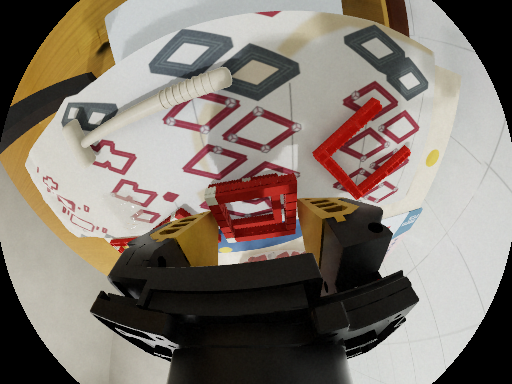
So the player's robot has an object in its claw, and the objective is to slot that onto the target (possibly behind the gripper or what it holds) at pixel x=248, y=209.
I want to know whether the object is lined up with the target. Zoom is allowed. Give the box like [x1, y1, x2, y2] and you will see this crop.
[180, 110, 360, 290]
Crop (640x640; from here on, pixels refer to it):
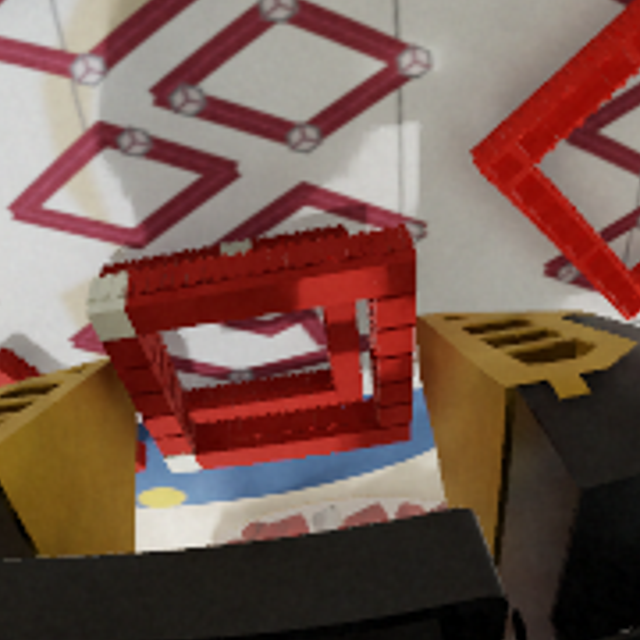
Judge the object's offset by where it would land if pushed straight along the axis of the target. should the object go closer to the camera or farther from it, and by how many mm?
farther from the camera, 18 mm
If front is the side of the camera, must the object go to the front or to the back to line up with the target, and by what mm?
To the back, 18 mm.
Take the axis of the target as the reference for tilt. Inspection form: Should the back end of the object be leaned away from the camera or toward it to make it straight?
The back end should be leaned 3° toward the camera.
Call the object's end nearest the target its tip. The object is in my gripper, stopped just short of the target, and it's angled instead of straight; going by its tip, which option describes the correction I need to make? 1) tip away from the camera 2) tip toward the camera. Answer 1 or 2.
1
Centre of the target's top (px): (242, 352)
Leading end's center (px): (269, 356)
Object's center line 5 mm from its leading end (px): (270, 376)
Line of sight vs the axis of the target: 47°
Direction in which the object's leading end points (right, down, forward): [-0.05, -0.71, 0.71]
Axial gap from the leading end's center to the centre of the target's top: 18 mm
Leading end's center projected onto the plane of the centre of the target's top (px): (265, 296)
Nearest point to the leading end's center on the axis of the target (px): (244, 411)
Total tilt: 3°
